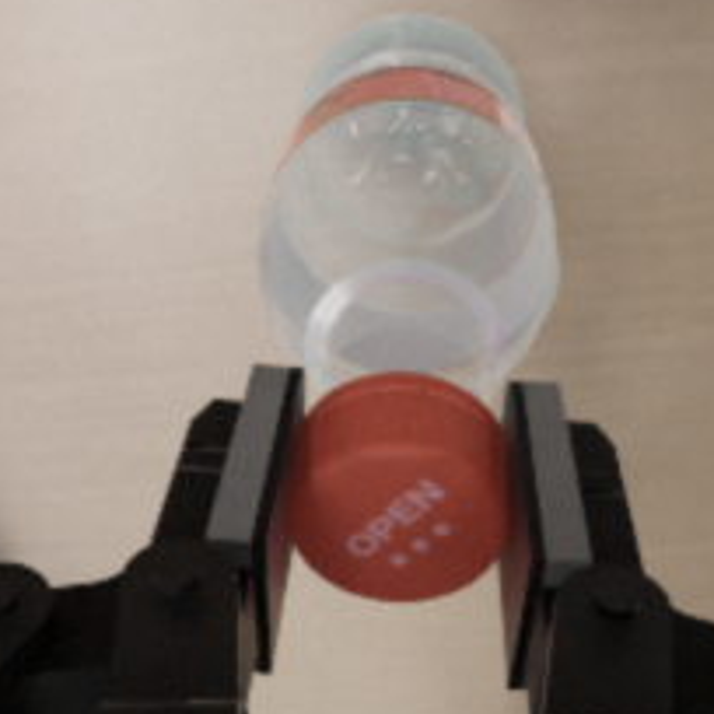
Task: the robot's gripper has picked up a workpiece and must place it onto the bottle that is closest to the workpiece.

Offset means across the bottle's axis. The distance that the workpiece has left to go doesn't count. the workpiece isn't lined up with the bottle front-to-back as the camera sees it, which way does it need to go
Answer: forward, toward the camera
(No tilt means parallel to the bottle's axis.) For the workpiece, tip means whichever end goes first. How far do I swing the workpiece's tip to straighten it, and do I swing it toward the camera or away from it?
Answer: 6°, away from the camera
